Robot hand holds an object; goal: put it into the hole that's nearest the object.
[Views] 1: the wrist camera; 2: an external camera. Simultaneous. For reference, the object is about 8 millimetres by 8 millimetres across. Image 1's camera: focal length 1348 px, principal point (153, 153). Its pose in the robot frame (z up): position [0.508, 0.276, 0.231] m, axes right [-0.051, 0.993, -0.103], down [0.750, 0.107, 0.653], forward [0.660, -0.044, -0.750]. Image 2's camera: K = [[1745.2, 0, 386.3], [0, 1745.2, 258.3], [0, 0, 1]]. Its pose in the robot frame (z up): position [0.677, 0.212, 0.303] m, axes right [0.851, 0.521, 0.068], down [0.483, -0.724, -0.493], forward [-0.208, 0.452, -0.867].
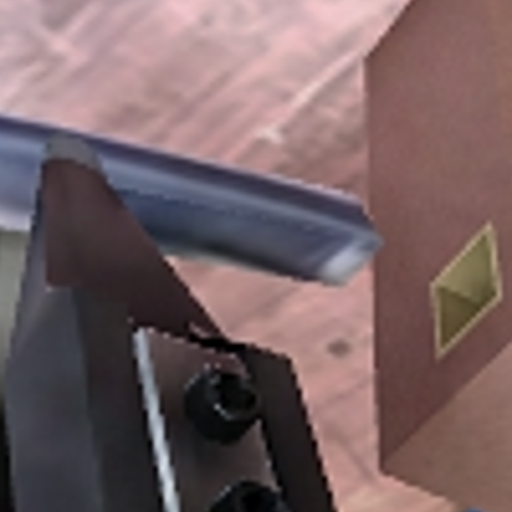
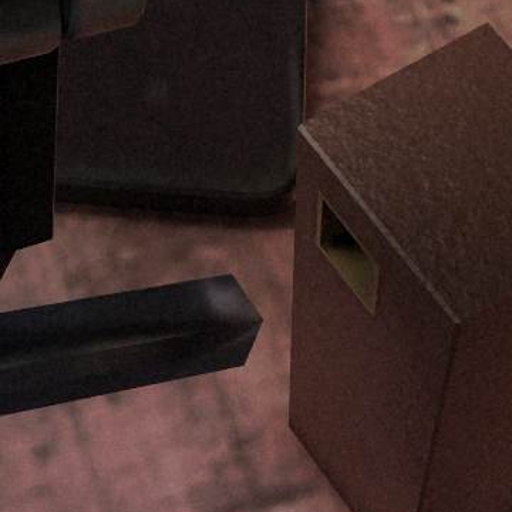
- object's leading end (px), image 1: (349, 241)
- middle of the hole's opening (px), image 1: (464, 289)
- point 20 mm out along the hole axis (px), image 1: (323, 227)
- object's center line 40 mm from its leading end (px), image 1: (73, 184)
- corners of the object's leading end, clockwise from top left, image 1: (355, 194), (384, 243), (343, 288), (317, 239)
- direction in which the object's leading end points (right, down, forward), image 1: [0.79, 0.18, 0.58]
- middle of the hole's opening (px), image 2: (346, 254)
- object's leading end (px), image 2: (238, 319)
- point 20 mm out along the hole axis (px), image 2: (210, 333)
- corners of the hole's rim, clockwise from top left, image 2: (322, 198), (375, 265), (370, 309), (320, 245)
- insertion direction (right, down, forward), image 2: [0.81, -0.48, 0.33]
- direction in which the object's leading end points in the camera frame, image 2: [0.79, -0.14, 0.60]
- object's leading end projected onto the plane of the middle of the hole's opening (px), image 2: (347, 255)
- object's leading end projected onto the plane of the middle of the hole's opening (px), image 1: (463, 291)

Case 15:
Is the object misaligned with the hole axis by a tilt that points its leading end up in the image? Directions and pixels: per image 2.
no

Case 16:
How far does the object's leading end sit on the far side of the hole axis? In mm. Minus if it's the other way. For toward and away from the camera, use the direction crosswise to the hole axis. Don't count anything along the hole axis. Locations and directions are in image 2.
0

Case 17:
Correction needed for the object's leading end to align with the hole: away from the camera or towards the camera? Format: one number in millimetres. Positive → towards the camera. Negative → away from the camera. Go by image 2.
0

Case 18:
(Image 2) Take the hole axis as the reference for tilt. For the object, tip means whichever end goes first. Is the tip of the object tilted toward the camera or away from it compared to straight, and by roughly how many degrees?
Away from the camera, 18.8°

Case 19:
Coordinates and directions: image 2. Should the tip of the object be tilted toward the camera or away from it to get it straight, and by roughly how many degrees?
Toward the camera, 18.8°

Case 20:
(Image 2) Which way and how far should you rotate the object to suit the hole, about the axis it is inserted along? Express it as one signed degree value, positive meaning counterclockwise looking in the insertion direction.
-6.7°

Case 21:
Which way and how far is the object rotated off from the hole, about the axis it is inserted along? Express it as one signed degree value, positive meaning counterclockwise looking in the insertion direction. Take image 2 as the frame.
+6.7°
